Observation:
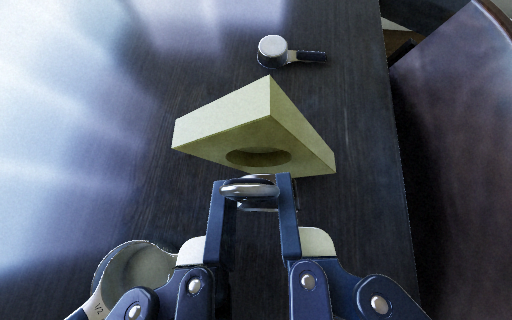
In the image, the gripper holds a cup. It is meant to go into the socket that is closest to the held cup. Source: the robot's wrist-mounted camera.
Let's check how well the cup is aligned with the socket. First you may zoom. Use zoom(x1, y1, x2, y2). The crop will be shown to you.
zoom(180, 100, 340, 260)
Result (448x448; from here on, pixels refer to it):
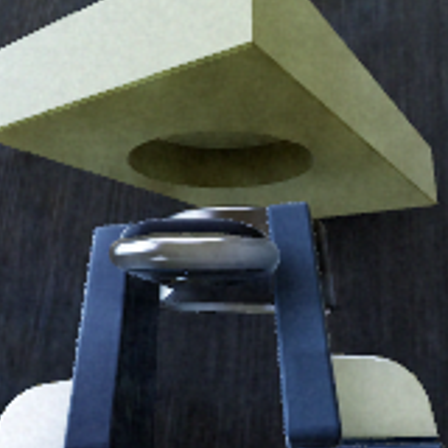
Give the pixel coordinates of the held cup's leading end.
x=237, y=224
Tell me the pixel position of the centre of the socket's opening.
x=220, y=164
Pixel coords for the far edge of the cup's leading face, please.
x=236, y=239
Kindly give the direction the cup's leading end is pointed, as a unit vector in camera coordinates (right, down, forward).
[0.02, -0.95, 0.31]
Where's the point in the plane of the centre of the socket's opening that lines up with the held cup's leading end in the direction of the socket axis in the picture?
x=237, y=167
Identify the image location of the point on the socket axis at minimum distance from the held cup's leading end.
x=220, y=222
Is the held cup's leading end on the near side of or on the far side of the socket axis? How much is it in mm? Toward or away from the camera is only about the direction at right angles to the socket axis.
Can't tell exactly from this view: probably between 2.0 mm to the near side and 12.0 mm to the far side. I'd look again from closer, or from another side.
